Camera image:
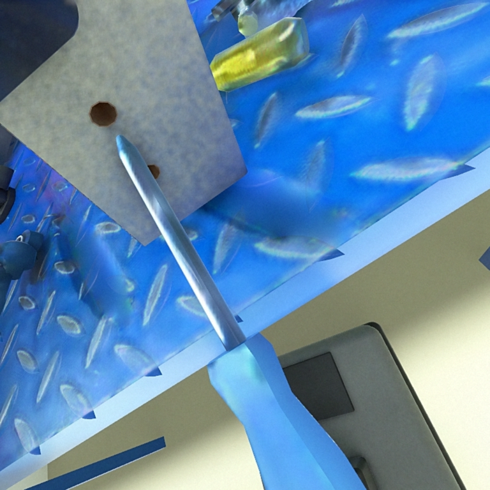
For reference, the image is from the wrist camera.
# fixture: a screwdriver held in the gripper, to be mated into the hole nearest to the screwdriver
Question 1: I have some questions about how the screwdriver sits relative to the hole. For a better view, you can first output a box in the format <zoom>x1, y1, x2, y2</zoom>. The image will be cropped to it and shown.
<zoom>70, 80, 200, 210</zoom>
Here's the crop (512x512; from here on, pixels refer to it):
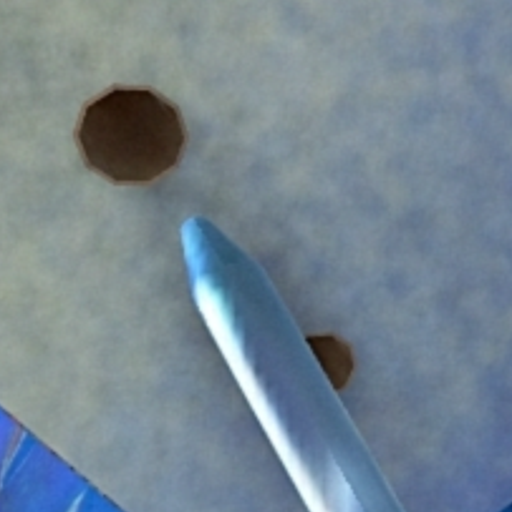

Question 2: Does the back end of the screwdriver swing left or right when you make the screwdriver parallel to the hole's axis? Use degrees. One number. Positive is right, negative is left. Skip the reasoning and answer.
-2

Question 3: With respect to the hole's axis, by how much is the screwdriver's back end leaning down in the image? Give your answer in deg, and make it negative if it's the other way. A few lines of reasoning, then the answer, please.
Leading end at [195, 226]
20 mm back along its center line: [308, 423]
If it were straight, that would be at [276, 349]
The difference has a component of 91.9 px down in the image
At about 12.28 px/mm, that's 91.9 / 12.28 = 7.5 mm
Its back end leans asin(7.5 / 20) = 22° that way, so its leading end points up in the image
So: +22

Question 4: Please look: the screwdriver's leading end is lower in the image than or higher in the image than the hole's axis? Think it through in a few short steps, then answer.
Leading end at [195, 226], hole at [132, 136]
Gap along the axis ≈ 1.2 mm
Pushed straight in, it lands at [190, 220]
Its miss has a component of 95.6 px down in the image
Scale that way ≈ 13.68 px/mm
Offset = 95.6 / 13.68 = 7.0 mm
So: Lower

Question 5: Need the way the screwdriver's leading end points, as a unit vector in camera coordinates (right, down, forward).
[-0.52, -0.82, 0.22]

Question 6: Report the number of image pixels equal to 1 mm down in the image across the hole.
14.7
